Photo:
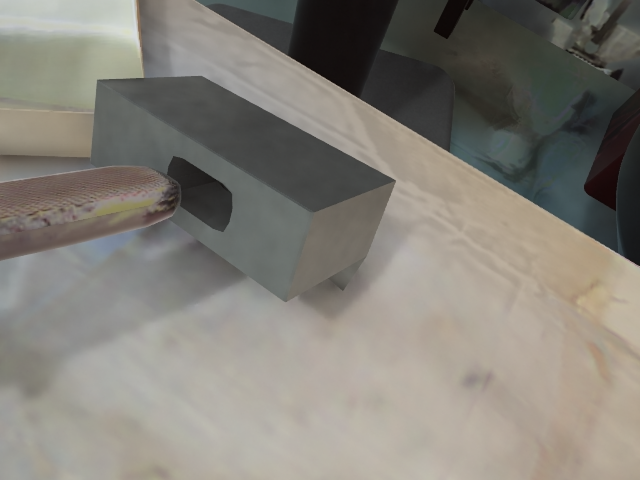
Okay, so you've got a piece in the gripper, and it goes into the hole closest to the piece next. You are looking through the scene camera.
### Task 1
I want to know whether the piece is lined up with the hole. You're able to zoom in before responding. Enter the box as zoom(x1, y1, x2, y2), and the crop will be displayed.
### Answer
zoom(10, 60, 310, 360)
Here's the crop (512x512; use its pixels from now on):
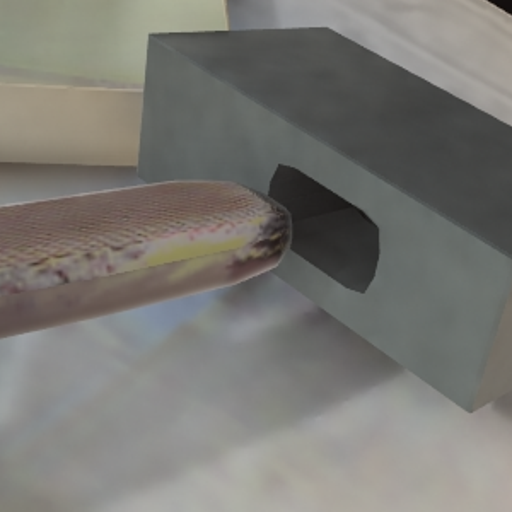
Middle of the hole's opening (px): [320, 228]
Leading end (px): [274, 219]
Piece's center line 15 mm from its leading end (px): [179, 235]
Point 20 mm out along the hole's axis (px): [219, 254]
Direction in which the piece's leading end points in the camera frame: [0.73, -0.22, 0.64]
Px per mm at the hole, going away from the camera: 4.1
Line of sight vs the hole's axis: 49°
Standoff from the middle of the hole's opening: 9 mm
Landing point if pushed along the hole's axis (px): [318, 208]
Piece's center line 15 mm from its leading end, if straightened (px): [192, 239]
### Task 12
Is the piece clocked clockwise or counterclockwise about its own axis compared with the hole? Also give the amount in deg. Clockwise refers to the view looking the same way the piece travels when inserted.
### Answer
9° counterclockwise
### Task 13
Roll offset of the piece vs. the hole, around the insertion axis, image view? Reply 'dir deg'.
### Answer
ccw 9
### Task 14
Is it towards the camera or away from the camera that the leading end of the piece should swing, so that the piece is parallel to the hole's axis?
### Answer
Away
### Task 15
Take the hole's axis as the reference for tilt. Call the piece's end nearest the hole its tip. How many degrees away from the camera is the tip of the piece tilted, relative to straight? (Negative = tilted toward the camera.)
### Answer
-12°
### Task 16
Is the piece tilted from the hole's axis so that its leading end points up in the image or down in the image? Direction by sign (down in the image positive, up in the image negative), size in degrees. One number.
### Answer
4
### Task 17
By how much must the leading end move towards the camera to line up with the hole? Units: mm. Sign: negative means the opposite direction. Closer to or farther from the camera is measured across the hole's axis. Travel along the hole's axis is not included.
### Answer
-1
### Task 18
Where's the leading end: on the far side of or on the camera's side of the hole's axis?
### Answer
Camera's side
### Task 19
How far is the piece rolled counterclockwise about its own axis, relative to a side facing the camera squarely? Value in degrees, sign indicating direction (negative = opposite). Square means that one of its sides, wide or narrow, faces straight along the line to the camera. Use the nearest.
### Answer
-25
